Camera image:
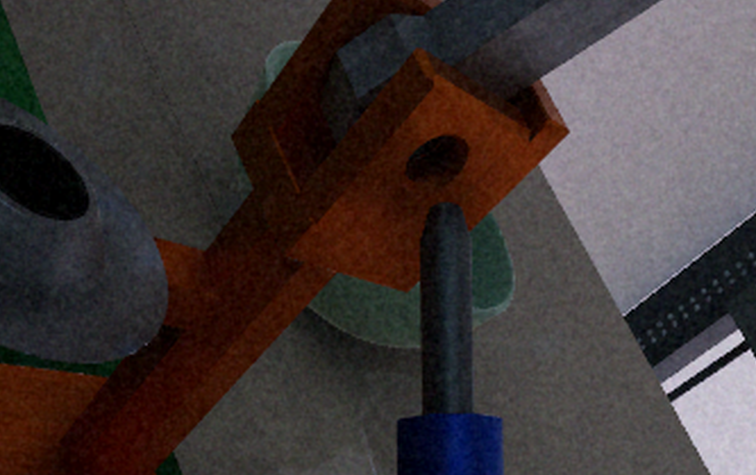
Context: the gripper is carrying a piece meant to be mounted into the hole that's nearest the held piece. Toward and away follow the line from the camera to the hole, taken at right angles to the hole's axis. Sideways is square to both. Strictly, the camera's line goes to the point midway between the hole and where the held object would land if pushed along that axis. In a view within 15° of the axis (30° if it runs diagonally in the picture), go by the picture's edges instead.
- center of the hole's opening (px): (434, 164)
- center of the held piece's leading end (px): (445, 207)
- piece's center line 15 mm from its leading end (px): (446, 339)
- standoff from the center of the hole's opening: 3.0 mm
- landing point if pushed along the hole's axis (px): (435, 186)
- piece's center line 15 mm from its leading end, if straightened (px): (497, 315)

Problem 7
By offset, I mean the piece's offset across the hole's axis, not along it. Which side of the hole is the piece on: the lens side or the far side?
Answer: the far side

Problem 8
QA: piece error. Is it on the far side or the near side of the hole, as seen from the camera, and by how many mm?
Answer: Far side, 3.6 mm

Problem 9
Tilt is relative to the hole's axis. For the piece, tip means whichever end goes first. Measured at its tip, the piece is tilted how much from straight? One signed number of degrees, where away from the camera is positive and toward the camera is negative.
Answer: -9°

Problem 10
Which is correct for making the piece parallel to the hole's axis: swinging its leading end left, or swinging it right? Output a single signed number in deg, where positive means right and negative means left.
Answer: -25

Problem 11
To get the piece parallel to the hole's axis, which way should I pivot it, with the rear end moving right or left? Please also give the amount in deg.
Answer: 25° right
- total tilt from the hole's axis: 26°
